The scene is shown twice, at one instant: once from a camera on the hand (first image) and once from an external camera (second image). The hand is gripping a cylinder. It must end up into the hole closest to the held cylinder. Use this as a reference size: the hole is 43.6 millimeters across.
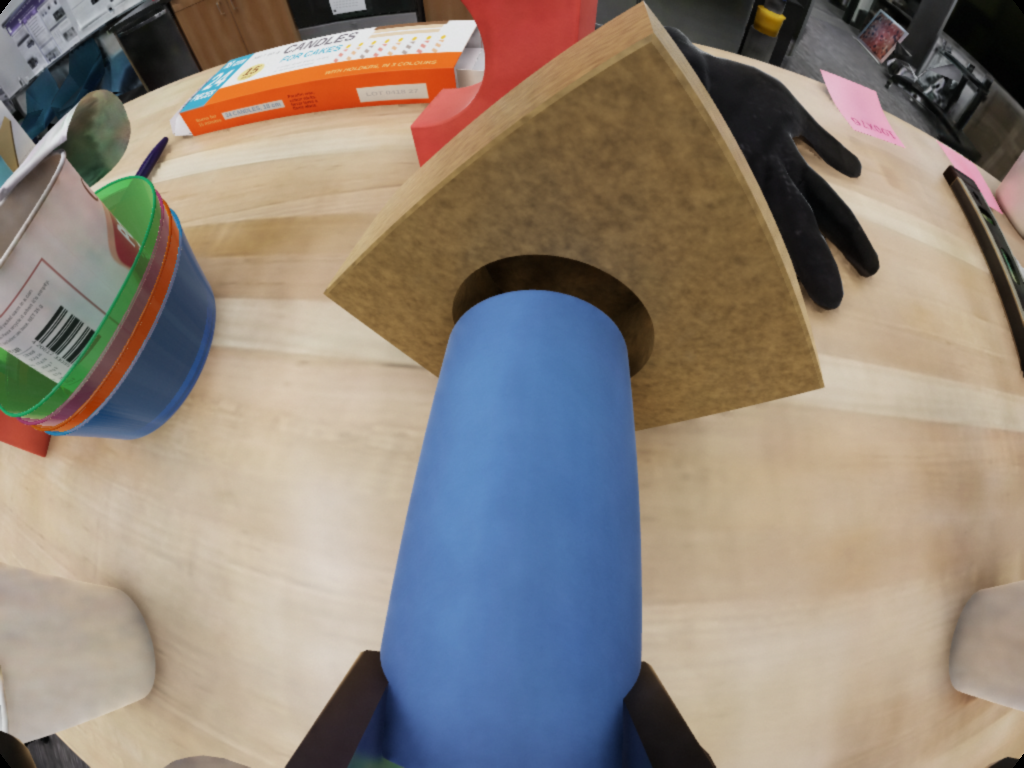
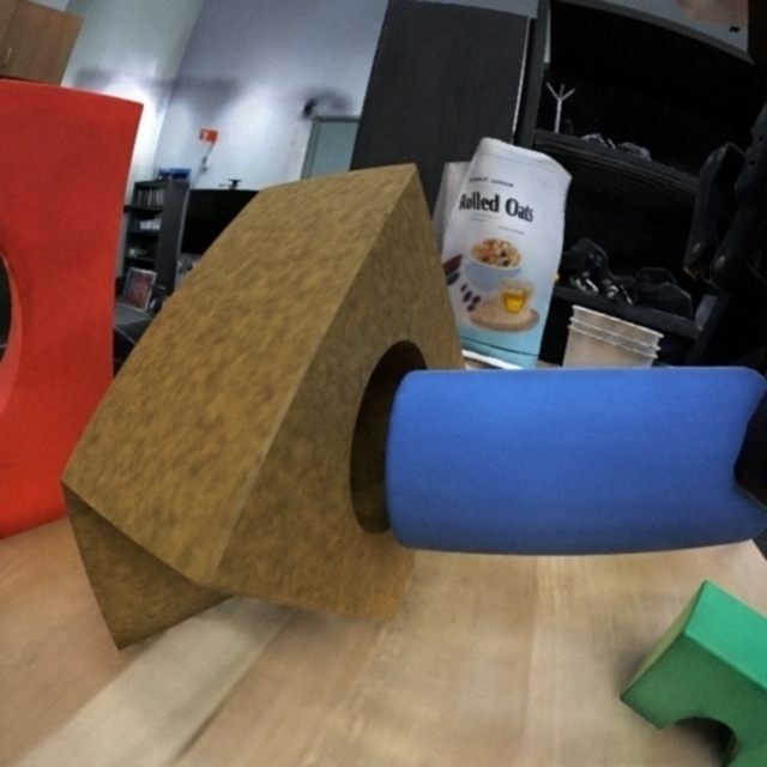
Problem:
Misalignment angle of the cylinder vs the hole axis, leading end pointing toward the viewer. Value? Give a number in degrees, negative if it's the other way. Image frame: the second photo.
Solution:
5

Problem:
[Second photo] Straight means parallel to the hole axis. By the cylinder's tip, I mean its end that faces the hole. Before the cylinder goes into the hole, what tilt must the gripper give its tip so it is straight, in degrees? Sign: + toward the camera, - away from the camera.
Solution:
-5°

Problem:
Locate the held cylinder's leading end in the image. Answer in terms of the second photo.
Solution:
[410, 459]

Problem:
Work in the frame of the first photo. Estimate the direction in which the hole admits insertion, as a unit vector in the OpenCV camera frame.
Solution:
[0.22, -0.82, 0.53]

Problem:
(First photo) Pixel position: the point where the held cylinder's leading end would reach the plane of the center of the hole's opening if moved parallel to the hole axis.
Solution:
[540, 343]

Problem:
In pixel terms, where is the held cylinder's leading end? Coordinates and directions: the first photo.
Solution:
[537, 356]

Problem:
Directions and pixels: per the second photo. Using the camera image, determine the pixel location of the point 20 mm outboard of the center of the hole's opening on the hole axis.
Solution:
[487, 454]

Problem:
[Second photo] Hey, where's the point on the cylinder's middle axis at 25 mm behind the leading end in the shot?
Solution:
[527, 462]

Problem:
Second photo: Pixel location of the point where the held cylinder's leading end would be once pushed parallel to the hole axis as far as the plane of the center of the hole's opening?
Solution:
[394, 456]

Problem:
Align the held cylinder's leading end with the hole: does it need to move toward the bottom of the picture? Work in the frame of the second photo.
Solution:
No

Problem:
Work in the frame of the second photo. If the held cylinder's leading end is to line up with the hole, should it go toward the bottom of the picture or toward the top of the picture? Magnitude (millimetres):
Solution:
4 mm up

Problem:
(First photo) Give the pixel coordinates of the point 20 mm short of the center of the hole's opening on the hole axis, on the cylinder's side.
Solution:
[532, 416]

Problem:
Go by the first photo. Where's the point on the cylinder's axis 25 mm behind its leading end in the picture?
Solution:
[529, 460]

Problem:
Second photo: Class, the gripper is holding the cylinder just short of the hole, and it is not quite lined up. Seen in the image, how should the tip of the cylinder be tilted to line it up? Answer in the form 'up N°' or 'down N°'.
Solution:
up 8°

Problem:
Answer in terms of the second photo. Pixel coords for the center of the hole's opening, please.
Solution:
[398, 439]

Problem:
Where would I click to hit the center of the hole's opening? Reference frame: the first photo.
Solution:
[550, 335]

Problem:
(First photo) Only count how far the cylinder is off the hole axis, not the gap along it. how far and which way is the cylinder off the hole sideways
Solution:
2 mm left

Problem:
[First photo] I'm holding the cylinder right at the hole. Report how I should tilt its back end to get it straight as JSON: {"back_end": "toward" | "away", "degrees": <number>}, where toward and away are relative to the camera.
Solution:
{"back_end": "away", "degrees": 6}

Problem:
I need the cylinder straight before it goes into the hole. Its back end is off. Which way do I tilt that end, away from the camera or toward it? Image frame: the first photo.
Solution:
Away from the camera.
